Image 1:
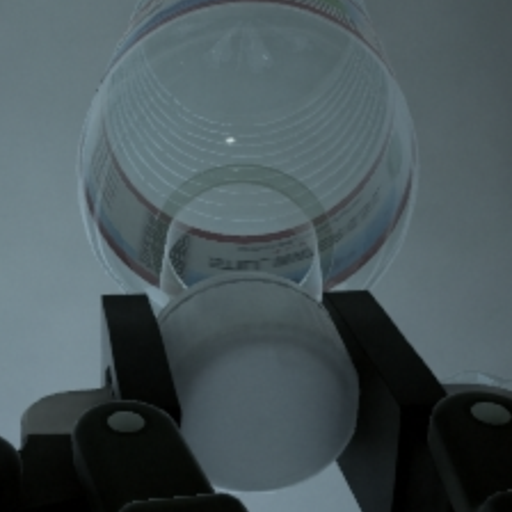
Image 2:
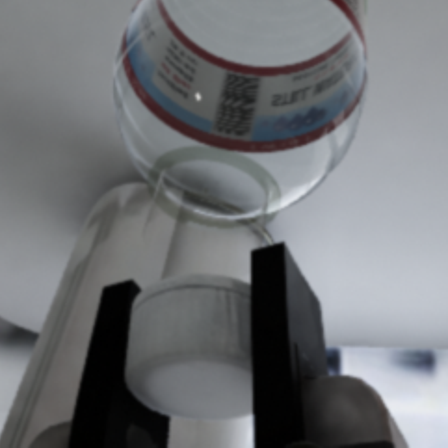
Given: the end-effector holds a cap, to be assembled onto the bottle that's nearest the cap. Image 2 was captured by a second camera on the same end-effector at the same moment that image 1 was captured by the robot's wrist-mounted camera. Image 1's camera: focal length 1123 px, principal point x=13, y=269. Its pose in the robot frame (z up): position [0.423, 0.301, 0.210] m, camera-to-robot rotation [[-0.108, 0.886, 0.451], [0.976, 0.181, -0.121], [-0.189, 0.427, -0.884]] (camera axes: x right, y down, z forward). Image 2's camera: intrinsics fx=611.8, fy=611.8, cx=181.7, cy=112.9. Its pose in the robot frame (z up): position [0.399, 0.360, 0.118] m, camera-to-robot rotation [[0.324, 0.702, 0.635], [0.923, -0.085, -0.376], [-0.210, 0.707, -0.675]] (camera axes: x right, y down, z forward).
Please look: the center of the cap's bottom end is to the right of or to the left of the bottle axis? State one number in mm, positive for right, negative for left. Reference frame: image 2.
3.4

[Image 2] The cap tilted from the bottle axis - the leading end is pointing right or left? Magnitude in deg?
left, 8°

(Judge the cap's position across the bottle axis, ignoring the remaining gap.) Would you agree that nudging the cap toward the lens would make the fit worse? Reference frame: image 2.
No

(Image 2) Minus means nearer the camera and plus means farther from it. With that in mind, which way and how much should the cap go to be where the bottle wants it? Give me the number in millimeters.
-4.8 mm

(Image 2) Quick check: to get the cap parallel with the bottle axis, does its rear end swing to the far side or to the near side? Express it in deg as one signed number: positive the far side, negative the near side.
6
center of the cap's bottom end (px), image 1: x=239, y=359
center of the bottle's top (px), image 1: x=240, y=251
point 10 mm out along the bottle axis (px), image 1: x=240, y=278
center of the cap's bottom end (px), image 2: x=204, y=315
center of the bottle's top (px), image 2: x=212, y=196
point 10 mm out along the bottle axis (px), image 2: x=203, y=234
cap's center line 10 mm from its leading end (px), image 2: x=202, y=365
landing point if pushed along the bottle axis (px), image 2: x=224, y=211
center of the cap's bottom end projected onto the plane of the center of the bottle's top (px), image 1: x=241, y=284

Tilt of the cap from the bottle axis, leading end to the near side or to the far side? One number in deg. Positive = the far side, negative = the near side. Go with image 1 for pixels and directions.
0
